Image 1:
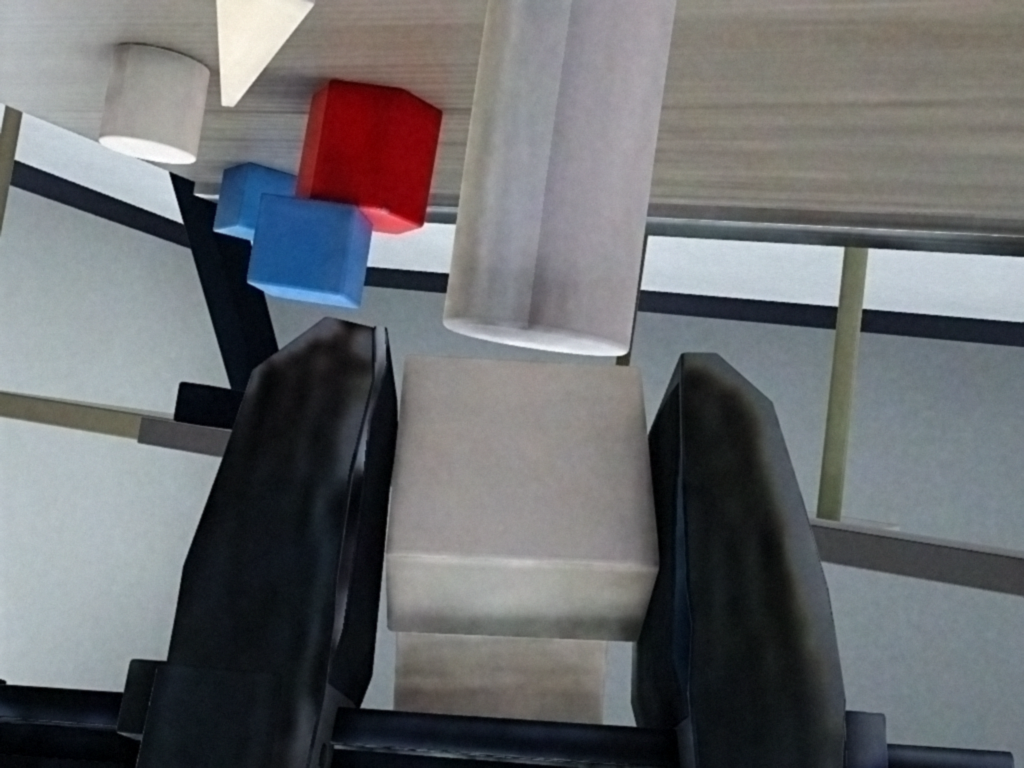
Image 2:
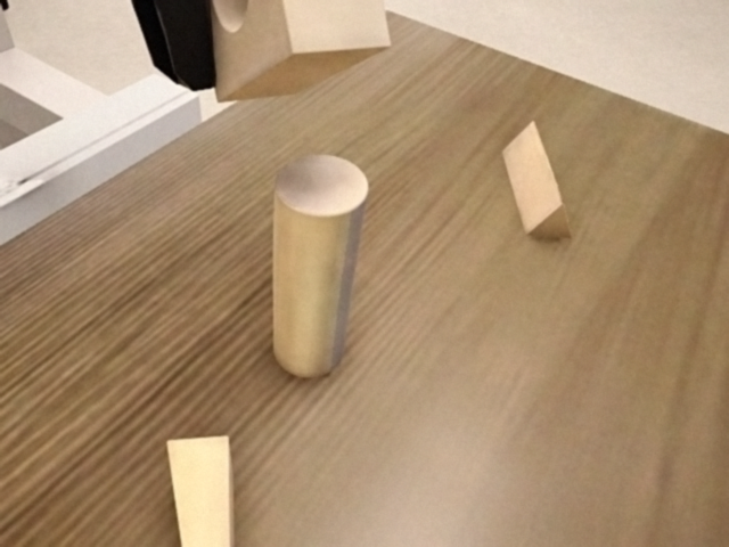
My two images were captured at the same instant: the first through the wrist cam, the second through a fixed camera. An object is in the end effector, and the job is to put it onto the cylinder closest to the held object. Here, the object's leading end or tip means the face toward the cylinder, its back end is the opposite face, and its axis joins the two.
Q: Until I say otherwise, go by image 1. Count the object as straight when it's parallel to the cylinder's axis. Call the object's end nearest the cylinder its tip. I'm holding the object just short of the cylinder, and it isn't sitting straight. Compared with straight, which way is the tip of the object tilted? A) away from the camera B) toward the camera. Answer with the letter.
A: A
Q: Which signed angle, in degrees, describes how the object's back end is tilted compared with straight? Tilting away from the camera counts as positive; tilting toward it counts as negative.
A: -40°
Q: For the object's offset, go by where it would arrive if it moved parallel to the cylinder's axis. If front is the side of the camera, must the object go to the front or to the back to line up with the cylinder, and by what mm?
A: To the back, 17.8 mm.
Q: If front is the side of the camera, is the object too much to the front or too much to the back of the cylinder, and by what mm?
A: Too much to the front, 17.8 mm.
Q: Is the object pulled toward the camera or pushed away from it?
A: pulled
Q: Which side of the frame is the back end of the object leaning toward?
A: Right
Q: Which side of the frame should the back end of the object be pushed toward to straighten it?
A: Left
